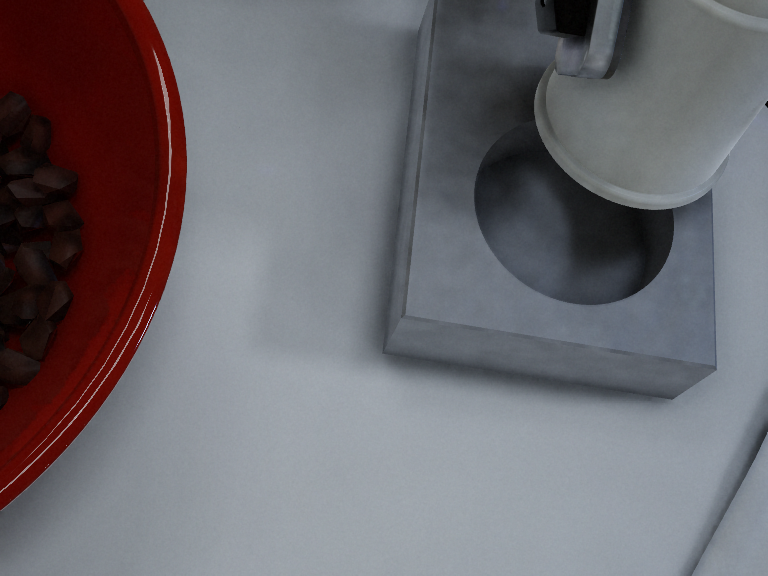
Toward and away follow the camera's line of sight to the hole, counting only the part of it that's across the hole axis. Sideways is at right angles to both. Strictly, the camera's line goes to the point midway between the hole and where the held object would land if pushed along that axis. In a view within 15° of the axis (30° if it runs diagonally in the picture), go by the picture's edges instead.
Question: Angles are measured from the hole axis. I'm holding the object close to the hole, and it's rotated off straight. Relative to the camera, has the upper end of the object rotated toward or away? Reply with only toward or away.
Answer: away

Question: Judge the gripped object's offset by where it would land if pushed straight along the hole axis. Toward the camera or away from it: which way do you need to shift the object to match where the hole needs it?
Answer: Toward

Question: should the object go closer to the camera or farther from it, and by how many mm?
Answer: closer to the camera, 17 mm

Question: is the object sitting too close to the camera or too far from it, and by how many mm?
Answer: too far from the camera, 17 mm
